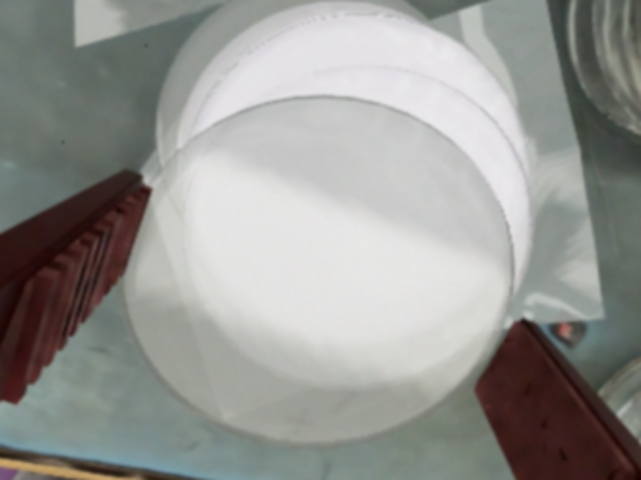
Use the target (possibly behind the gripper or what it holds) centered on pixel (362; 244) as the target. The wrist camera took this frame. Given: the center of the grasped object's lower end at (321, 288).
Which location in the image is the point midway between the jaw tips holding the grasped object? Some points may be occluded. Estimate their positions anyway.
(327, 295)

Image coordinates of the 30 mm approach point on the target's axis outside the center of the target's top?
(379, 306)

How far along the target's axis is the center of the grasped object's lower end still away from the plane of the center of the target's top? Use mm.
9.9 mm

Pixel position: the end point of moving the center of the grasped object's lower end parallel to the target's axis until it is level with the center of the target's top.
(320, 270)

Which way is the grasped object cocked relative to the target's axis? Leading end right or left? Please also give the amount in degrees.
1° right

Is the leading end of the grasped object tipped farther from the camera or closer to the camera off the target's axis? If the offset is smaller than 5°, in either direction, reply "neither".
neither

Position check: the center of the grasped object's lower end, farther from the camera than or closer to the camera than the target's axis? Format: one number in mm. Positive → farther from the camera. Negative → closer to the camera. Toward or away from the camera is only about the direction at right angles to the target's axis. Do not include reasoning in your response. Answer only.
4.8

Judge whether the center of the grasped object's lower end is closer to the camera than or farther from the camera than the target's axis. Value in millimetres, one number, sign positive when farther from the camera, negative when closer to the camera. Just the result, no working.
4.8

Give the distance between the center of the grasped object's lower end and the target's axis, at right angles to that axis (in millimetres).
12.1
